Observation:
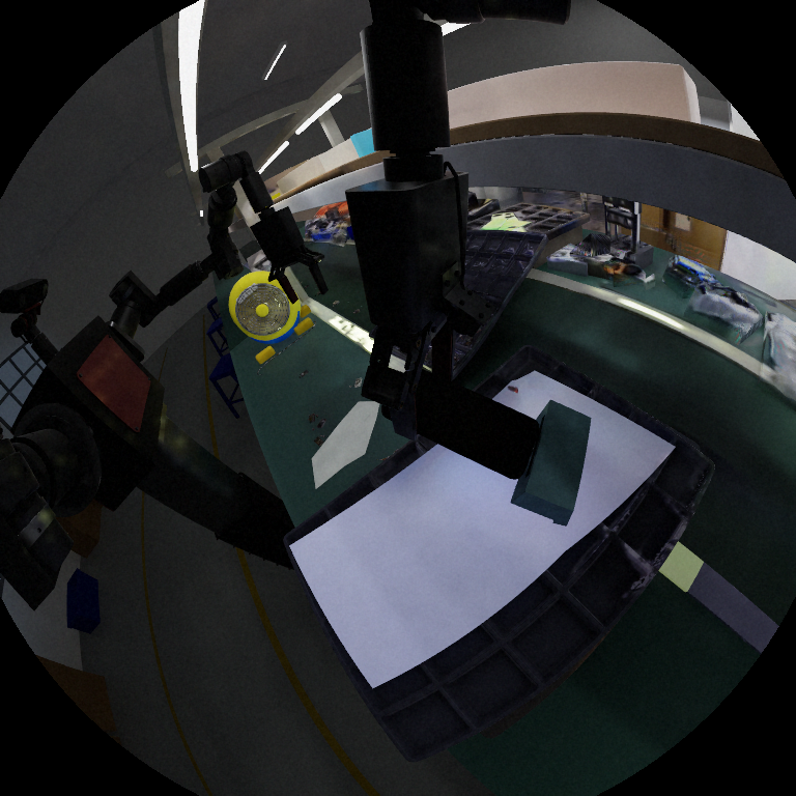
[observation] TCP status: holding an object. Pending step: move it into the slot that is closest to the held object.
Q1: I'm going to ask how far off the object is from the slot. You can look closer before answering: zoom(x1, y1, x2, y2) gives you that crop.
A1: zoom(350, 350, 560, 560)
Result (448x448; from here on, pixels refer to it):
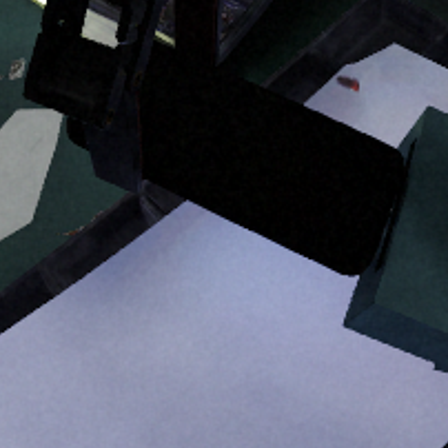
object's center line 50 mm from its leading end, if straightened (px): [292, 174]

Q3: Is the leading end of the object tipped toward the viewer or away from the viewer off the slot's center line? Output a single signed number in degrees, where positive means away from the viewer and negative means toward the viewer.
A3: -4

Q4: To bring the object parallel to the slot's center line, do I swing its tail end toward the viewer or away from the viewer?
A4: toward
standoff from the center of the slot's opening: 4 mm
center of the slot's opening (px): [397, 202]

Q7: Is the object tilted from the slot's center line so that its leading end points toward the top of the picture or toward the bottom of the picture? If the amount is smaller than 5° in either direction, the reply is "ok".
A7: ok

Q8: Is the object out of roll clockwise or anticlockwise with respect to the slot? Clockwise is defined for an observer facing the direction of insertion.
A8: anticlockwise
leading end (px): [388, 215]
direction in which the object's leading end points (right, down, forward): [0.86, 0.40, -0.32]

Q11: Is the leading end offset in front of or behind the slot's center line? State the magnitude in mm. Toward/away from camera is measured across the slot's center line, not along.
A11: Unclear from this view: somewhere between 16 mm in front and 5 mm behind. A closer look or another angle would help.

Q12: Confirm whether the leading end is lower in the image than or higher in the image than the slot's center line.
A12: lower

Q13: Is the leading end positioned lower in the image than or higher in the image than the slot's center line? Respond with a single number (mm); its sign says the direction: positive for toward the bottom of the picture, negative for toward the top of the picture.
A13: 7
